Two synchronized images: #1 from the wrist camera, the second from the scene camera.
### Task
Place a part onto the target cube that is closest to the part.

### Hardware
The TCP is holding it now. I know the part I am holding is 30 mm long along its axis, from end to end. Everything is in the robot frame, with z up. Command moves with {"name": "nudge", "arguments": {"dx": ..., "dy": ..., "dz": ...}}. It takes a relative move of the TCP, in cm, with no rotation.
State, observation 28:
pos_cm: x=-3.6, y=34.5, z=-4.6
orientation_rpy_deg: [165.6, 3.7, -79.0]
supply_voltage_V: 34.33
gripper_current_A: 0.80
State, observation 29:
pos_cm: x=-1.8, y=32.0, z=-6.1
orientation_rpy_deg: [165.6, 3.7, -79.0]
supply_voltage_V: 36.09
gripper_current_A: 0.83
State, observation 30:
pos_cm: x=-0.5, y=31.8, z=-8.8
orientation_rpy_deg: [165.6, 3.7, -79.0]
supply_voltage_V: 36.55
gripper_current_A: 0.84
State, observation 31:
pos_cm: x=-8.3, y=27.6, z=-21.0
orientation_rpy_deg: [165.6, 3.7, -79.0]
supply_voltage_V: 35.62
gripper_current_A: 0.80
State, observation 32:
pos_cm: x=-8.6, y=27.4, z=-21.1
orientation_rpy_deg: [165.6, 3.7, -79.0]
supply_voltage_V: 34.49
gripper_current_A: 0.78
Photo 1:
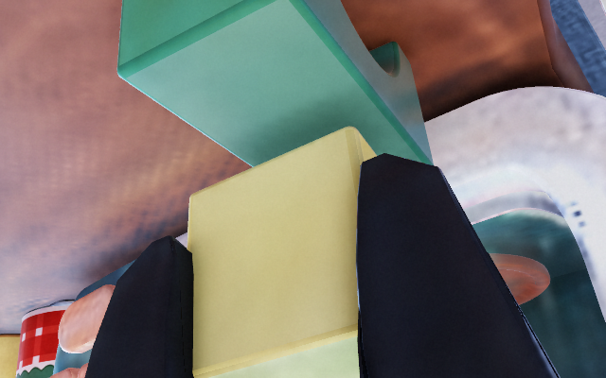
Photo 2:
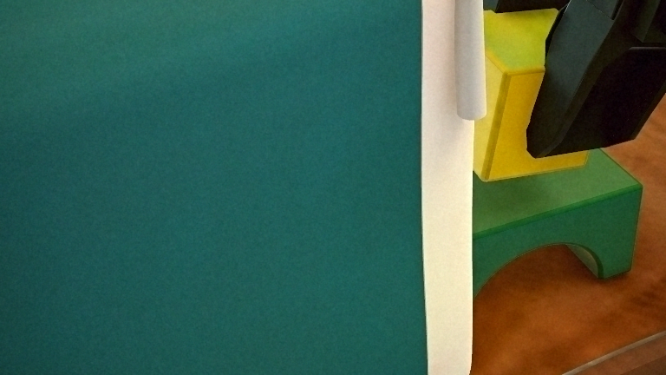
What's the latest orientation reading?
[165.6, 3.7, -79.0]
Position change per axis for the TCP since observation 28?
x=-5.0, y=-7.1, z=-16.5
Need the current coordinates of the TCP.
x=-8.6, y=27.4, z=-21.1
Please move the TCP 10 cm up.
{"name": "nudge", "arguments": {"dx": 0.0, "dy": 0.0, "dz": 10.0}}
